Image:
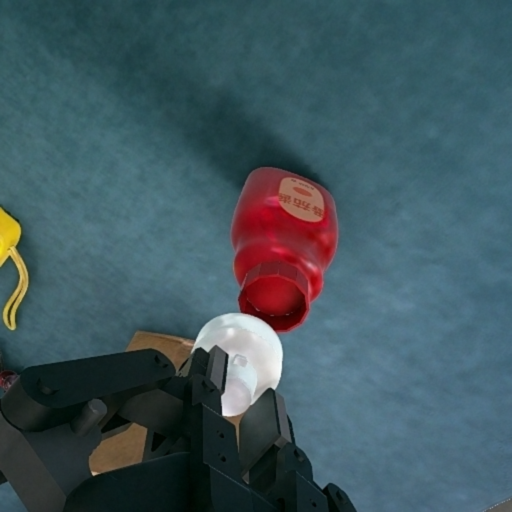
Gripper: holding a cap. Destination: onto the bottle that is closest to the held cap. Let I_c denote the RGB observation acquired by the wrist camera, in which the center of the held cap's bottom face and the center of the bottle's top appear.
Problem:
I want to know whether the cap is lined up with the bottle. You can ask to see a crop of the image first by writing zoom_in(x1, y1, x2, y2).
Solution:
zoom_in(90, 230, 340, 480)
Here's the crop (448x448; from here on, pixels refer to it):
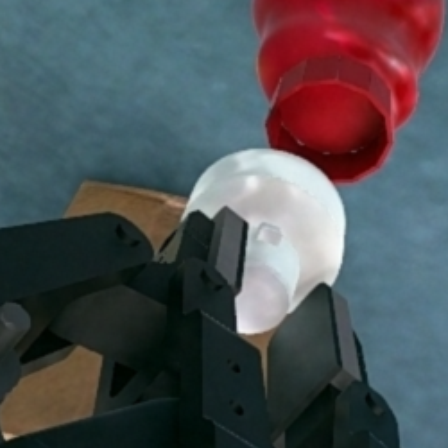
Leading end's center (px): (266, 217)
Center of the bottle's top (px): (329, 134)
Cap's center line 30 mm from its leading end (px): (249, 288)
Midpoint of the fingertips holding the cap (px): (257, 293)
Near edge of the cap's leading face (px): (278, 149)
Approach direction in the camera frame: [0.11, -0.48, 0.87]
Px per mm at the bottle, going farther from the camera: 2.9
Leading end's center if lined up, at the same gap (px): (322, 181)
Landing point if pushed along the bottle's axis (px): (277, 169)

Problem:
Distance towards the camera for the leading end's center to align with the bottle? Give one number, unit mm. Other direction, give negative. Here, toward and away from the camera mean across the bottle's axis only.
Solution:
15

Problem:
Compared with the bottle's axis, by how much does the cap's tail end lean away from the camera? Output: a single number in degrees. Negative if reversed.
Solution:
-7.3
